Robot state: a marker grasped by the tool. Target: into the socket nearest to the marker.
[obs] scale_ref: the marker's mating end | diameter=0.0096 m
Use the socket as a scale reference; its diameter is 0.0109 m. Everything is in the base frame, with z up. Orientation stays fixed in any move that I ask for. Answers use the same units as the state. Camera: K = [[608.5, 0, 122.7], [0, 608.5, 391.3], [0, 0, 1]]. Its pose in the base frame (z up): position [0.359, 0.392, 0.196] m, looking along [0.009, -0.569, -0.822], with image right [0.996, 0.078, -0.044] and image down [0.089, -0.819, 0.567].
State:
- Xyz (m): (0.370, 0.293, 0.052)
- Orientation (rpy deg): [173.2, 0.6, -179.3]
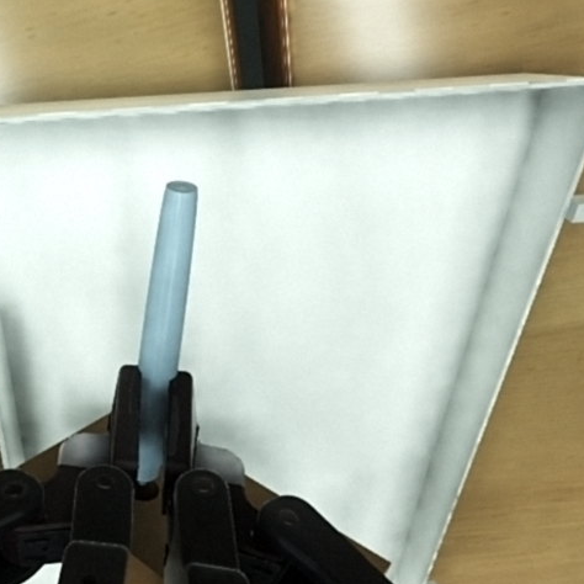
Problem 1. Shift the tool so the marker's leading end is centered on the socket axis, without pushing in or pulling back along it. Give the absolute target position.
(0.370, 0.293, 0.054)
